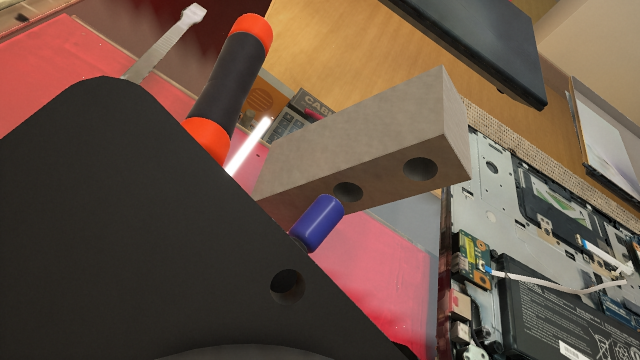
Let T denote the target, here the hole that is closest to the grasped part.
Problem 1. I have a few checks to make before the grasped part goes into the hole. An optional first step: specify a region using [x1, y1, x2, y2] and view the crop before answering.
[230, 100, 400, 270]
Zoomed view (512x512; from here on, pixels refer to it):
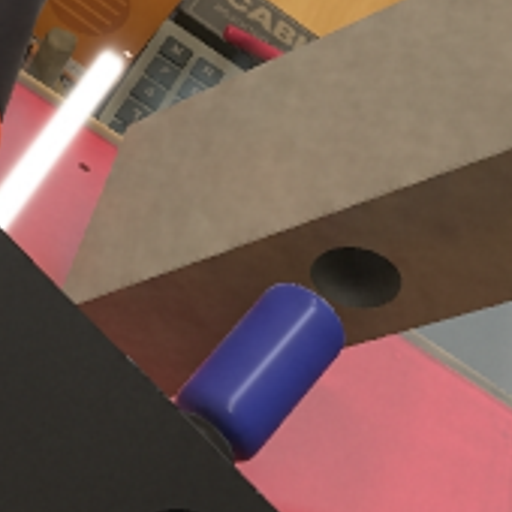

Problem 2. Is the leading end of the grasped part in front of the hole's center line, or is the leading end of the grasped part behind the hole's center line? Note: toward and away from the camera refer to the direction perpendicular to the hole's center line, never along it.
In front

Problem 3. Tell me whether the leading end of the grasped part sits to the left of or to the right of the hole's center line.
Left

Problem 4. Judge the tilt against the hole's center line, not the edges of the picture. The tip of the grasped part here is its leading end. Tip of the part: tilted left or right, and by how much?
Right by 24°

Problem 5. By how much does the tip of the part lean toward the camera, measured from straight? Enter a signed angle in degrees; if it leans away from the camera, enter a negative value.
5°

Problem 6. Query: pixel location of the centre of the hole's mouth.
x=355, y=278

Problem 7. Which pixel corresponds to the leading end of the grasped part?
x=310, y=313

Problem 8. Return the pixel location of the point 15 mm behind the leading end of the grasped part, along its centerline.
x=247, y=387

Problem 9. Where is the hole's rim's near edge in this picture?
x=362, y=248

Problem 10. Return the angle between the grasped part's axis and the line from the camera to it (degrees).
60

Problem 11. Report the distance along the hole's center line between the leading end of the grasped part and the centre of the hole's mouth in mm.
16.4 mm

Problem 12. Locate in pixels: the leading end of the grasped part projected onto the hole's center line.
x=339, y=362

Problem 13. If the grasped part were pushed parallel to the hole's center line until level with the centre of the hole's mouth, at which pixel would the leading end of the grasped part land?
x=328, y=229
